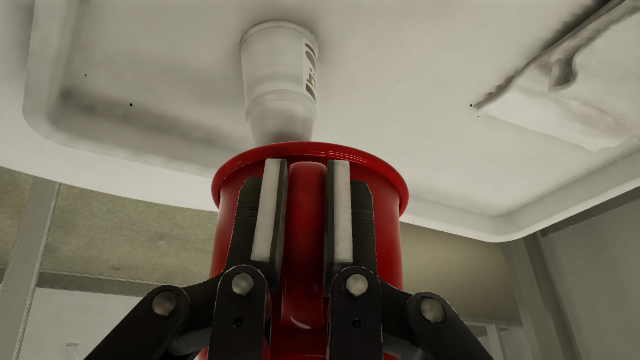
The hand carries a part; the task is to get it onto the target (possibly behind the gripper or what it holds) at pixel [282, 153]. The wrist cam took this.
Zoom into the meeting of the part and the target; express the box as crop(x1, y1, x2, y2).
crop(180, 70, 470, 360)
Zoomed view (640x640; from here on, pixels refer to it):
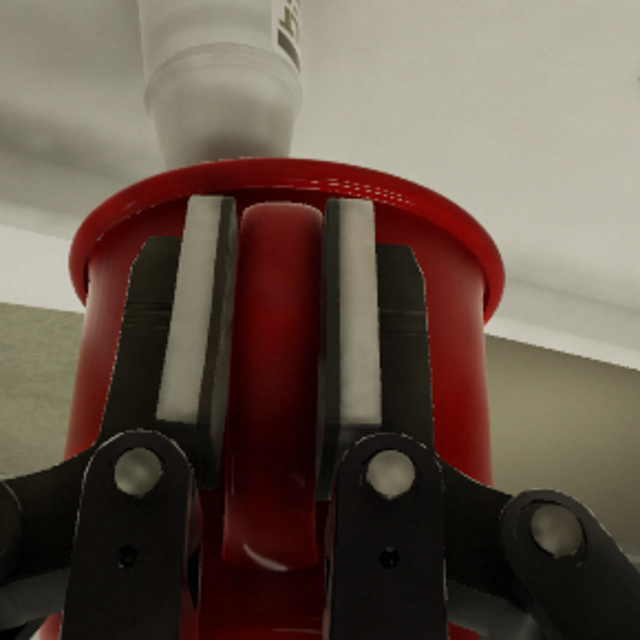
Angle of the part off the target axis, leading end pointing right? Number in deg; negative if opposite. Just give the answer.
5
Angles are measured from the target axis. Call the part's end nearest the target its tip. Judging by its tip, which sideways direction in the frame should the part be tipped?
Left
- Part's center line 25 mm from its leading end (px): (282, 382)
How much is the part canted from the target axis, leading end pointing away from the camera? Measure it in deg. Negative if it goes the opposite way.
1
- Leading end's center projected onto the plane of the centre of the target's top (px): (281, 181)
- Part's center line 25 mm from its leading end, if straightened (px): (293, 383)
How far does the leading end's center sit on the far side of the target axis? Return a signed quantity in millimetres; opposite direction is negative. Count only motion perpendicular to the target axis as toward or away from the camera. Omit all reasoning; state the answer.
-0.3
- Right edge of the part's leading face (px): (497, 282)
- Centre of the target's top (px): (227, 184)
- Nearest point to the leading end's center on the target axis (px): (229, 278)
